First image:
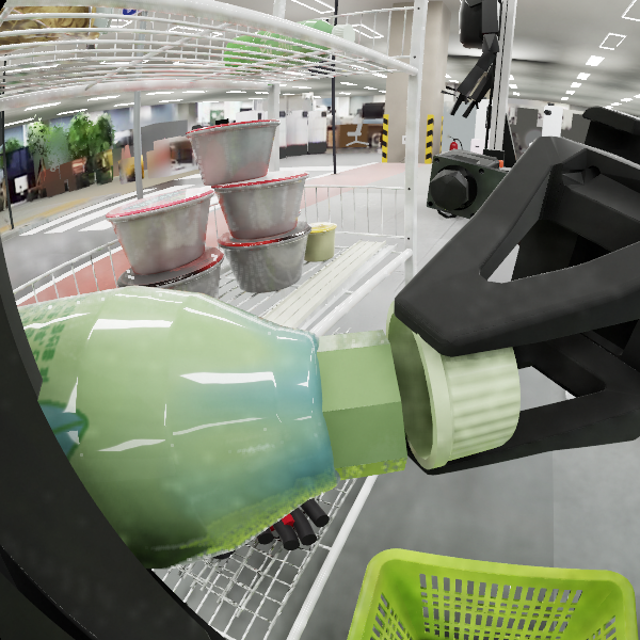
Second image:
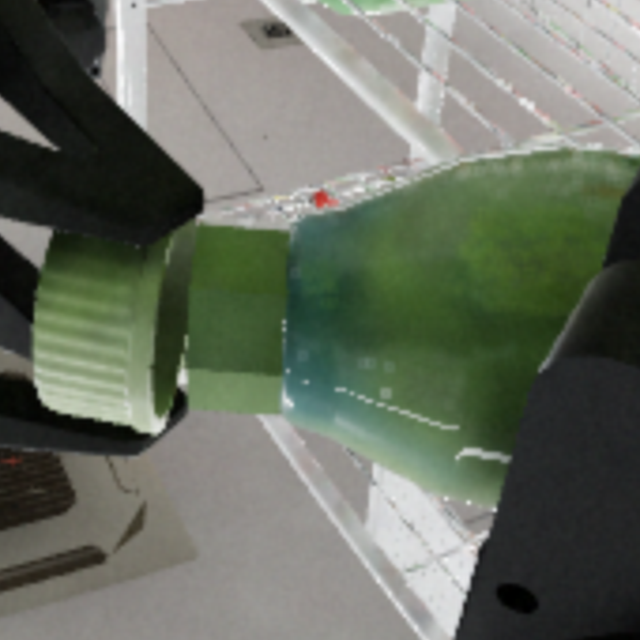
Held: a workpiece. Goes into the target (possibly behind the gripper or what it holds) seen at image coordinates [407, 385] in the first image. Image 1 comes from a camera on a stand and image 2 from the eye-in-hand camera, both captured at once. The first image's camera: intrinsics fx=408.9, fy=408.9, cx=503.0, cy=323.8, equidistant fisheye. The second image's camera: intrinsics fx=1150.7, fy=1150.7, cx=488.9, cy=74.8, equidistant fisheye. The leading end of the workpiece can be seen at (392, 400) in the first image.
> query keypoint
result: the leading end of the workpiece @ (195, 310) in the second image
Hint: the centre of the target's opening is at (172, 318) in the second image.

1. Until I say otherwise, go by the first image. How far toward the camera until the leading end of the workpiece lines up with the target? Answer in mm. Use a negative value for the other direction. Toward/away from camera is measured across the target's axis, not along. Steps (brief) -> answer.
The first image: leading end at (392, 400), target at (407, 385)
The second image: leading end at (195, 310), target at (172, 318)
Let g be the gap along the axis, d the offset away from the first image's camera, and s the offset downward in the first image
s ≈ 2.1 mm
In the first image it looks 3.4 mm out along the axis: 0.98 g + 0.22 d = 3.4
In the second image it looks -1.6 mm across the axis (down is positive): -0.99 d - 0.16 s = -1.6
Solving: g = 3.2 mm, d = 1.3 mm
Final answer: +1.3
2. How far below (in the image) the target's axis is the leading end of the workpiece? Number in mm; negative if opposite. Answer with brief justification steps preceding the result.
Leading end at (392, 400), target at (407, 385)
Gap along the axis ≈ 3.2 mm
Pushed straight in, it lands at (408, 396)
Its miss has a component of 11.3 px down in the image
Scale that way ≈ 5.3 px/mm
Offset = 11.3 / 5.3 = 2.1 mm
Final answer: +2.1
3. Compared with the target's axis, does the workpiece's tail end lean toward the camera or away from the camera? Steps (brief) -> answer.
If it were straight, the workpiece would be seen about 80° from end-on
It's seen about 85° from end-on
Its tail end leans 85 - 80 = 5° away from the camera, so its leading end points toward the camera
Final answer: away
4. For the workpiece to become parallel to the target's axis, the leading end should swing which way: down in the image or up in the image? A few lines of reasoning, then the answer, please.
Leading end at (392, 400)
50 mm back along its center line: (149, 427)
If it were straight, that would be at (143, 444)
The difference has a component of 16.0 px up in the image
At about 5.43 px/mm, that's 16.0 / 5.43 = 2.9 mm
Its tail end leans asin(2.9 / 50) = 3° that way, so its leading end points down in the image
Final answer: up
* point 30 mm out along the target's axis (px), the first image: (250, 415)
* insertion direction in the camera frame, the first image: [0.88, -0.15, 0.46]
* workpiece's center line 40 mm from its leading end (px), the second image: (486, 328)
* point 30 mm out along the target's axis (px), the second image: (389, 348)
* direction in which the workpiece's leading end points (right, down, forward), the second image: [-0.98, -0.08, -0.16]
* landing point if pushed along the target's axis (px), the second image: (172, 306)
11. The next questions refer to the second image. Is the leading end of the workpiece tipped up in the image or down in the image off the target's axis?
down
